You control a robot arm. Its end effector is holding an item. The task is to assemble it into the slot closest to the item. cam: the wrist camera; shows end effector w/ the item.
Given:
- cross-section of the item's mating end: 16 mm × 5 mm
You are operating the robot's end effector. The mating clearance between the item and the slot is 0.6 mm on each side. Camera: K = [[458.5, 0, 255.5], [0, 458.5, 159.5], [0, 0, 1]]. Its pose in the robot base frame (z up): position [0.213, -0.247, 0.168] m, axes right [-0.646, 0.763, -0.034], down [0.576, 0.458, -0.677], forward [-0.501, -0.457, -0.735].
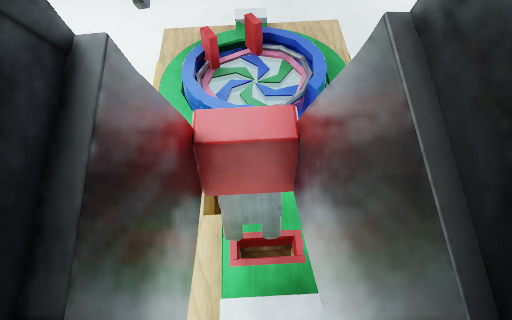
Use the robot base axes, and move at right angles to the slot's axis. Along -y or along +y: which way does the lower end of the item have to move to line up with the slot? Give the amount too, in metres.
0.002 m +y
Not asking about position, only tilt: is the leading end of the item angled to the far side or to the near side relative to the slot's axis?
far side
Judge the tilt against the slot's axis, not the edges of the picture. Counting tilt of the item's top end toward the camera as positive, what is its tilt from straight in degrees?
6.9°
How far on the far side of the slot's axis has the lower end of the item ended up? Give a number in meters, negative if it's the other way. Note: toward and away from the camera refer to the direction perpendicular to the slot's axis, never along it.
-0.001
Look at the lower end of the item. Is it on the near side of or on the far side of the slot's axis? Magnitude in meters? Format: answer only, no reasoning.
0.001 m to the near side
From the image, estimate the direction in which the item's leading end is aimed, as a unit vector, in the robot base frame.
[-0.08, -0.09, -0.99]
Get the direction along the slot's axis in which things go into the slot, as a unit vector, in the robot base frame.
[0.00, 0.00, -1.00]
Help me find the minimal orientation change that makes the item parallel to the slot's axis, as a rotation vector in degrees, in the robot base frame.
[5, -5, 0]
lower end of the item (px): (252, 236)
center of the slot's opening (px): (266, 247)
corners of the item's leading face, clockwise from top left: (228, 232), (276, 230), (277, 240), (228, 243)
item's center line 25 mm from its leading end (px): (249, 192)
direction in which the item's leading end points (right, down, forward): [0.02, 0.58, 0.81]
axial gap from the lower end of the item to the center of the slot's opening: 0.009 m
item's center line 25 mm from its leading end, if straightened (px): (248, 182)
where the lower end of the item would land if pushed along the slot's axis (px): (253, 252)
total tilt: 6.9°
